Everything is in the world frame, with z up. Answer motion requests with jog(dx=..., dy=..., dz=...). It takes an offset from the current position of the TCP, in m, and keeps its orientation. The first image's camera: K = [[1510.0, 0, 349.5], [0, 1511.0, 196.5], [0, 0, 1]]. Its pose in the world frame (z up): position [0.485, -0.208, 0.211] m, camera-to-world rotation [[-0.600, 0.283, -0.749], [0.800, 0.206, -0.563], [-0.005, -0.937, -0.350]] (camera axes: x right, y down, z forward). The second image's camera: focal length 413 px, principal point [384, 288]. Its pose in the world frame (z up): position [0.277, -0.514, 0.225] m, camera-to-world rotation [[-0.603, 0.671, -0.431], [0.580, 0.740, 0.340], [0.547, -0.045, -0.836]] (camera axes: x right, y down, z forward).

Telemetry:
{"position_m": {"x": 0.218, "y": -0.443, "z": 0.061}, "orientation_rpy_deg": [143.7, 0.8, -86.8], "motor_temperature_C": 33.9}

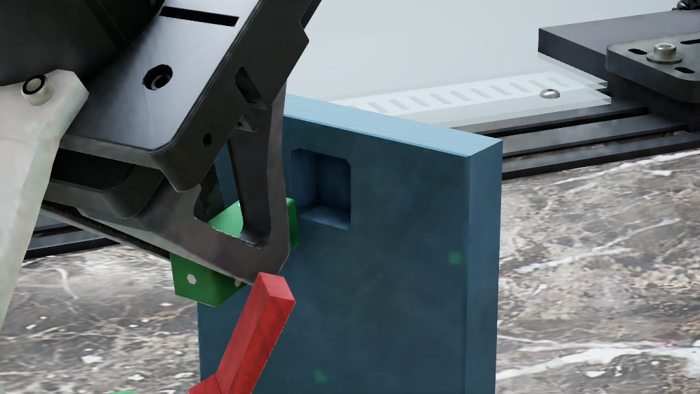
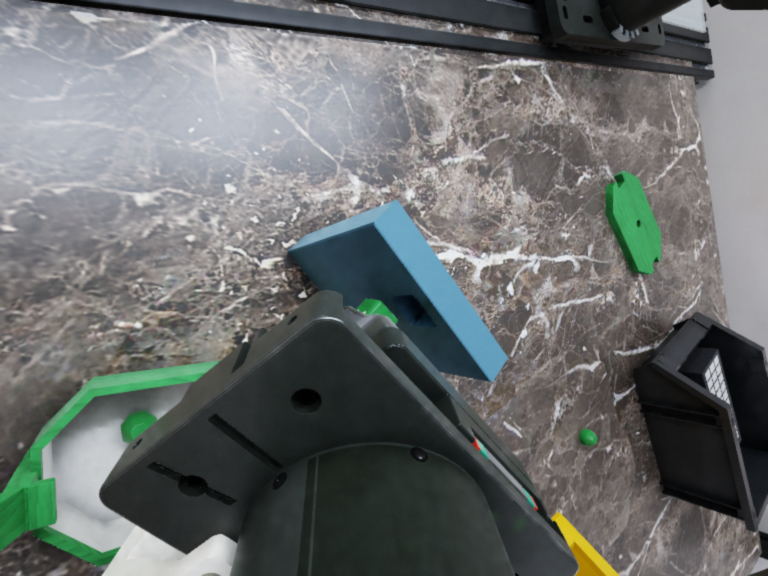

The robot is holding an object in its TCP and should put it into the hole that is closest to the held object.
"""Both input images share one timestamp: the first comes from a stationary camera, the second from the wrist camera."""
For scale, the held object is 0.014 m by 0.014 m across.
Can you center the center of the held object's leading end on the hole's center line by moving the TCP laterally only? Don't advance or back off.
jog(dx=0.000, dy=0.009, dz=0.008)
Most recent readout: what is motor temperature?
33.9 C
